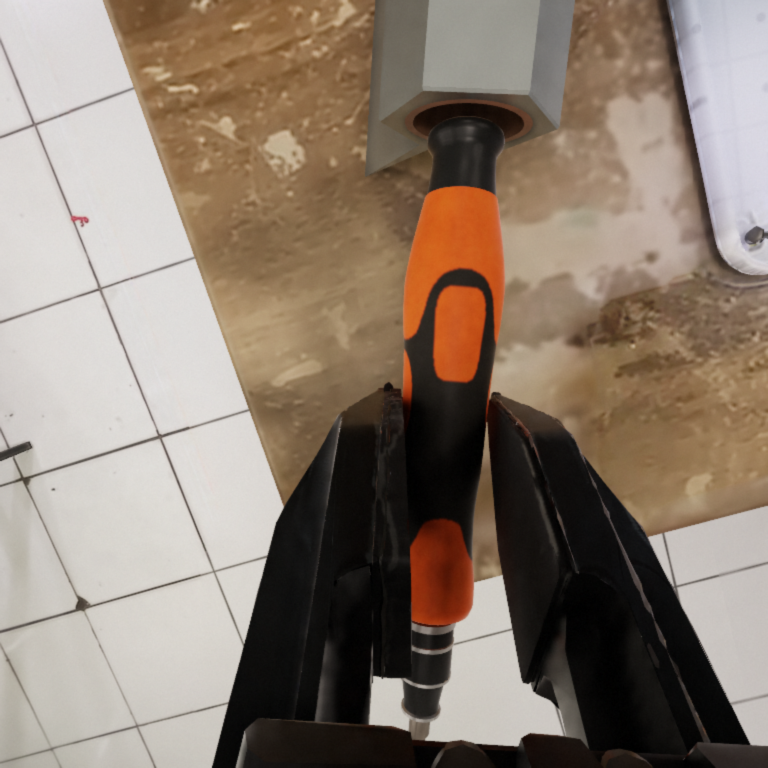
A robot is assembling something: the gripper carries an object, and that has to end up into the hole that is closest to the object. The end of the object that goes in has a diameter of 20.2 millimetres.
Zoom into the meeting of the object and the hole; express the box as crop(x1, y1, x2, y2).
crop(160, 50, 630, 520)
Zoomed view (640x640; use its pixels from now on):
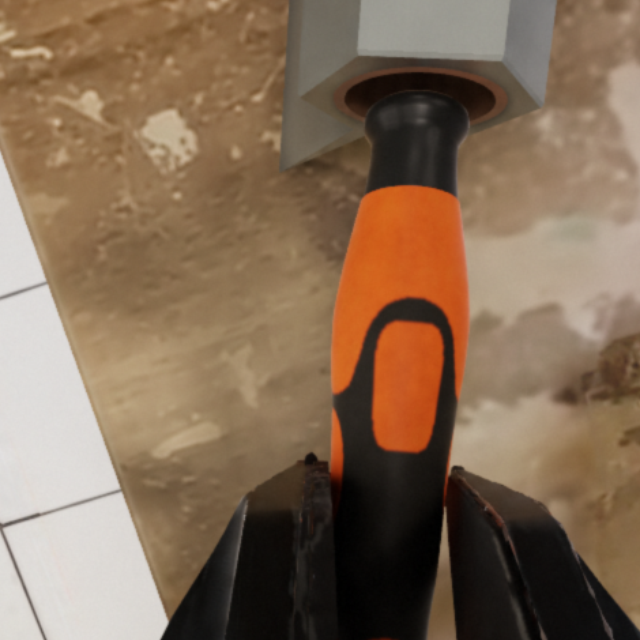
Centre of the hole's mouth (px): (418, 102)
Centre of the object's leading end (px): (417, 110)
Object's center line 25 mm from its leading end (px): (404, 276)
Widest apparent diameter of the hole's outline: 151 px
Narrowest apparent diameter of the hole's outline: 55 px
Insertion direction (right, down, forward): [0.07, -0.98, -0.17]
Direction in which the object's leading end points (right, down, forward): [0.08, -1.00, -0.01]
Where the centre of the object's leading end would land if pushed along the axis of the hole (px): (418, 100)
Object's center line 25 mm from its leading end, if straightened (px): (401, 281)

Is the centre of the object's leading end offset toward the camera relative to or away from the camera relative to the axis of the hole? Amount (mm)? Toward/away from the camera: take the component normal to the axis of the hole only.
0.8 mm toward

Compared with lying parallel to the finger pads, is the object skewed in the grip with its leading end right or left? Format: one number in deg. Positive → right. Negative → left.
2.5

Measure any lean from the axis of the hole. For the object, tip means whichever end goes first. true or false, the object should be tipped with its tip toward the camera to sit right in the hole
true

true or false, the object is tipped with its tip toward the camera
false
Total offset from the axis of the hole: 0.8 mm
